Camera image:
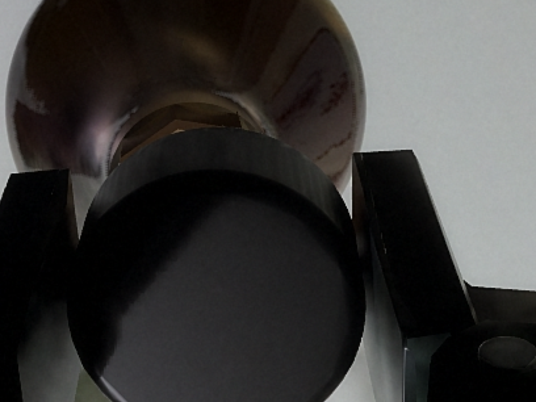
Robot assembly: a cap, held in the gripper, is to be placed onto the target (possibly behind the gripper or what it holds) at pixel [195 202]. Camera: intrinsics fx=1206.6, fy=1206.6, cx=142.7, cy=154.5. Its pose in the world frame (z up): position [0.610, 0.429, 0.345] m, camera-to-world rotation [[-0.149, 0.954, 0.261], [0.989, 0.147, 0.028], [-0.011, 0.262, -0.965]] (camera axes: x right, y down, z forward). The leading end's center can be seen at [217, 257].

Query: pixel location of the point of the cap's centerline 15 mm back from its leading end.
[215, 316]
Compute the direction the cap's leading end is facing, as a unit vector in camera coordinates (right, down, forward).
[0.08, -0.31, 0.95]
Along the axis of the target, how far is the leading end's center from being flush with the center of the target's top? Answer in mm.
41.1 mm
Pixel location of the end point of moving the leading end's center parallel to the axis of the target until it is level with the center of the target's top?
[203, 159]
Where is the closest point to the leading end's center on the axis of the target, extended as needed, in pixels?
[206, 310]
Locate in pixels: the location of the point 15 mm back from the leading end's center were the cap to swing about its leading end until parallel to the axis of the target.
[224, 308]
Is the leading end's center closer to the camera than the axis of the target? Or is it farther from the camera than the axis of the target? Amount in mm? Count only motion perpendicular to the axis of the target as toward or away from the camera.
closer, 6.2 mm
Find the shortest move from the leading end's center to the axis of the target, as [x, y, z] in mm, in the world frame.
[6.5, -0.2, 0.0]
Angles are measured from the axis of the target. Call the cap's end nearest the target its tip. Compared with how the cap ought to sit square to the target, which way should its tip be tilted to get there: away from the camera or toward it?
Away from the camera
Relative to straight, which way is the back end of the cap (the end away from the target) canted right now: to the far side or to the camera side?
Far side
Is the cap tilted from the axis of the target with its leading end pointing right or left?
right
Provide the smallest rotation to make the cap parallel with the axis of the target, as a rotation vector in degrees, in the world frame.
[-3, -4, 0]
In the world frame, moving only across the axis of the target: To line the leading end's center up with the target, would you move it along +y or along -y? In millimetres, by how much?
-y, 0.2 mm
